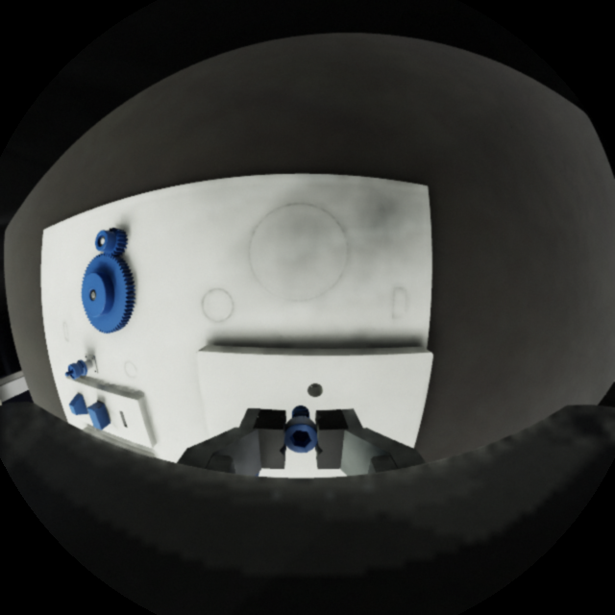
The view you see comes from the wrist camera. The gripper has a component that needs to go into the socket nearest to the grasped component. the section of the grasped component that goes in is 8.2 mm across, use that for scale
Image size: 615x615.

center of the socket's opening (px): (315, 390)
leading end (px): (300, 413)
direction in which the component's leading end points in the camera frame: [-0.02, 0.09, 1.00]
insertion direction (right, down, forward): [0.00, -0.11, 0.99]
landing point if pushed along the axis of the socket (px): (302, 385)
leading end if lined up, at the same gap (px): (317, 419)

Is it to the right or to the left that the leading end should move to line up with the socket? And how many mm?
right, 8 mm

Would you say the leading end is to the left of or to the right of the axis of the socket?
left

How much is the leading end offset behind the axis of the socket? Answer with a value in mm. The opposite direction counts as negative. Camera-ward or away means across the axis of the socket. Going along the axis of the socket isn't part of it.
-4

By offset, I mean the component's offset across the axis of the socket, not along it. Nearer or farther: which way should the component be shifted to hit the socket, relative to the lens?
Farther

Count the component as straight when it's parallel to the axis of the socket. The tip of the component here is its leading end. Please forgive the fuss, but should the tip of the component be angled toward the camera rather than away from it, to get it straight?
Yes

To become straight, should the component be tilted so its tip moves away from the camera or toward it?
It should be tilted so its tip moves toward the camera.
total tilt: 12 degrees
